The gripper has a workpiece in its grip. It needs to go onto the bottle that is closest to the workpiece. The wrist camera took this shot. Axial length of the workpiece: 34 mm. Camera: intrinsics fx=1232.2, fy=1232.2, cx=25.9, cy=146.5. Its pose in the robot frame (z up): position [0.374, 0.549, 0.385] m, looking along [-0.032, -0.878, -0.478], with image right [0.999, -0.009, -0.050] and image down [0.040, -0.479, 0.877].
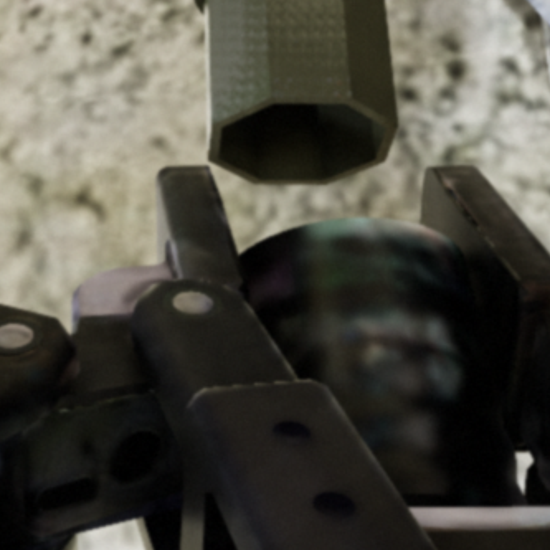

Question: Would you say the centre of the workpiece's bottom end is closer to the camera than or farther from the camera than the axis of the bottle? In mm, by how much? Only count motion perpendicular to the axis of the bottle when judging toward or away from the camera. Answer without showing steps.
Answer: Farther, 1.5 mm

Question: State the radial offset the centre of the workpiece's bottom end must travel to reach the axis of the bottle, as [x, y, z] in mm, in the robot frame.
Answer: [-3.9, 0.6, 0.0]

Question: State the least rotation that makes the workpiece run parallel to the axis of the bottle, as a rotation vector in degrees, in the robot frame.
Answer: [9, -3, 0]

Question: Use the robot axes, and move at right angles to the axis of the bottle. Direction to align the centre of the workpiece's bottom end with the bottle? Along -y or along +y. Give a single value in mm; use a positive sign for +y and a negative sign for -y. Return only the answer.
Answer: 0.6

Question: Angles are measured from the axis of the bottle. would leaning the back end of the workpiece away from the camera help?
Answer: yes

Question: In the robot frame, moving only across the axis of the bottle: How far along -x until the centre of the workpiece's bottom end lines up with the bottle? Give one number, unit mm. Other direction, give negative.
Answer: 3.9
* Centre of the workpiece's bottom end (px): (339, 286)
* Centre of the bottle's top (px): (300, 143)
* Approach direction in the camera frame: [0.05, -0.88, 0.48]
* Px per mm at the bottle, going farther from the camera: 3.6
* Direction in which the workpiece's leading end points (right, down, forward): [0.00, -0.79, 0.61]
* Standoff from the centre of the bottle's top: 19.9 mm
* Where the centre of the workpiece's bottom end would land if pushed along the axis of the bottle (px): (328, 147)
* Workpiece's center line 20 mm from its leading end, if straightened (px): (351, 444)
